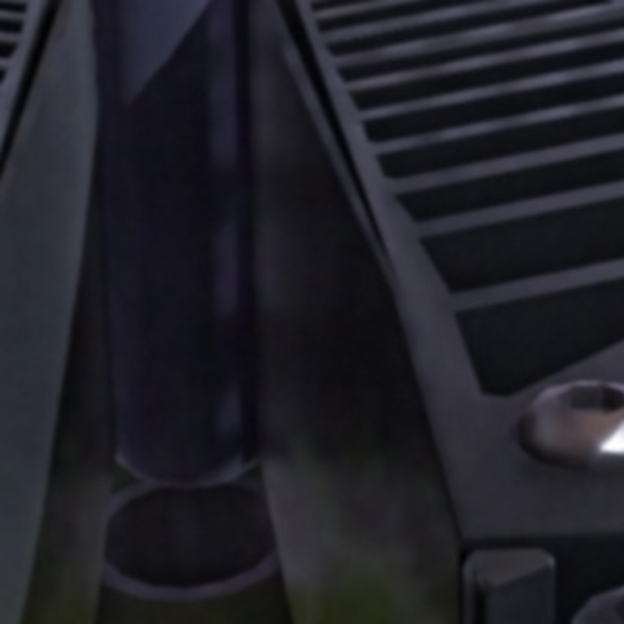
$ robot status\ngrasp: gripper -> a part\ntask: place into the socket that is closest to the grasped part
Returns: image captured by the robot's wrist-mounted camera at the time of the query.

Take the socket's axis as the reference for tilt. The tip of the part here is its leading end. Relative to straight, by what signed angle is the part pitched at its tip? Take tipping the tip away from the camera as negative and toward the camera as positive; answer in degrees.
+3°

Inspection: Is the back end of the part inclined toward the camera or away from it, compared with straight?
The back end is inclined 3° away from the camera.

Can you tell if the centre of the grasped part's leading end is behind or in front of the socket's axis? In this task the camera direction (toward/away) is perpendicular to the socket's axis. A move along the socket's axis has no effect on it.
behind

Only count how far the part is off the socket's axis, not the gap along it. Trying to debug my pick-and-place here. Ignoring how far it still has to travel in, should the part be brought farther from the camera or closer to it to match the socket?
Closer

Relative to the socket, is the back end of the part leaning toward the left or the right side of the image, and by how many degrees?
Toward the right side, 5 degrees

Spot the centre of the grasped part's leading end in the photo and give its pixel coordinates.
(189, 456)

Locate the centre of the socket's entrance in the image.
(191, 532)

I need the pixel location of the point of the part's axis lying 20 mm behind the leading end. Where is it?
(179, 94)

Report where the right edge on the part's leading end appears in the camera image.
(266, 452)

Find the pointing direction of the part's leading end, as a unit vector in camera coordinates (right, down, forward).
[0.03, 0.91, 0.41]

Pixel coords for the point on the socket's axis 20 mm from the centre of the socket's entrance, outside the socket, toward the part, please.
(147, 178)

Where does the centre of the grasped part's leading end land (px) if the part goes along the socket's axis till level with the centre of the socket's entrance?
(192, 483)

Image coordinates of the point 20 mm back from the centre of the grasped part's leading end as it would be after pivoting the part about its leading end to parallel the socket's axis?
(146, 105)
